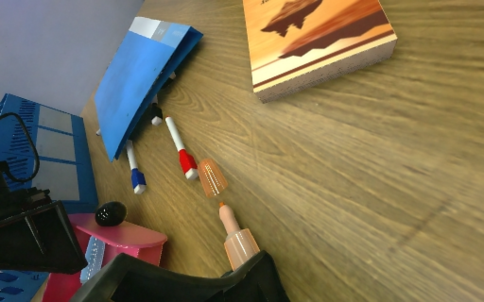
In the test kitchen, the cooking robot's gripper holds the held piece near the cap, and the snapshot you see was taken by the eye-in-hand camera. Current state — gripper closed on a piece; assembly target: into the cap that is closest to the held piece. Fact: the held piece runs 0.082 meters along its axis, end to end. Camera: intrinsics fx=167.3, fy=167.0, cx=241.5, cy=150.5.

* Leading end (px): (221, 202)
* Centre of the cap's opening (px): (217, 190)
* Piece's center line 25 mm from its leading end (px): (231, 226)
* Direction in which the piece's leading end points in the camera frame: [-0.45, -0.71, 0.54]
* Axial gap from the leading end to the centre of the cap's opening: 11.1 mm
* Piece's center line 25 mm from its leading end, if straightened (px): (232, 226)
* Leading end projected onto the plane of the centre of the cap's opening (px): (216, 192)

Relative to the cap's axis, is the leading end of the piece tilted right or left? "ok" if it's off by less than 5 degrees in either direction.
ok

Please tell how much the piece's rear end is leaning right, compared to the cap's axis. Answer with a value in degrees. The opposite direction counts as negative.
-2

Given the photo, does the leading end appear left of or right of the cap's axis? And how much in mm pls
Left, 1.6 mm

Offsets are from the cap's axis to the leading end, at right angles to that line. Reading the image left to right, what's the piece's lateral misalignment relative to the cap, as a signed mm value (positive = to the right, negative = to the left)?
-1.6 mm

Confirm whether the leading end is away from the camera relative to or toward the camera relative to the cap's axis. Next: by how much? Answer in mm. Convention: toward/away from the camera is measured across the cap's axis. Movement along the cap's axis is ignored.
Hard to tell from this view: somewhere between 5.0 mm toward and 6.0 mm away. A closer look or another angle would help.
